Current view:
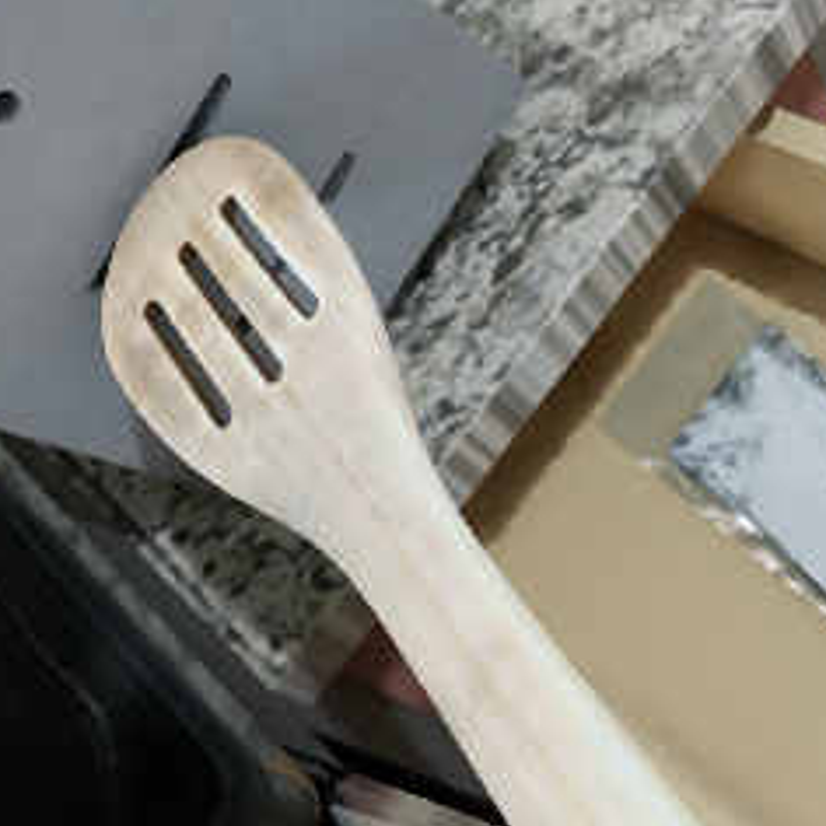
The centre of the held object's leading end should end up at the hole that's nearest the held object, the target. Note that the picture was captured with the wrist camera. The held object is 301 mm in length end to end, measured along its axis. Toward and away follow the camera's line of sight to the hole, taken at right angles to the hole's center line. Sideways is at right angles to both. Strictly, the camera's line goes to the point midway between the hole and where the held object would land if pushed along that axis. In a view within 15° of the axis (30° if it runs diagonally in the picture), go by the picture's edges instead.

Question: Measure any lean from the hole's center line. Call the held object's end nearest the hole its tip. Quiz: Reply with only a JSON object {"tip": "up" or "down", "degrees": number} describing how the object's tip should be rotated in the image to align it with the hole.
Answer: {"tip": "down", "degrees": 8}
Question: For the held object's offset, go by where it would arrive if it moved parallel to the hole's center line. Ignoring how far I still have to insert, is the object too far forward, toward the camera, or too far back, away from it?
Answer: It's too far forward.
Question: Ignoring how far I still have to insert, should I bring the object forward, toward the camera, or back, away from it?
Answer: I should bring it back.
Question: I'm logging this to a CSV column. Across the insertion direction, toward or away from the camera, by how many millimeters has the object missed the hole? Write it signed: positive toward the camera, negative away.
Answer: 3.9
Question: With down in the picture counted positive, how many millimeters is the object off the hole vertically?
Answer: 3.3 mm
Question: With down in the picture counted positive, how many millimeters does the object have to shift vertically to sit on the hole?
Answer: -3.3 mm
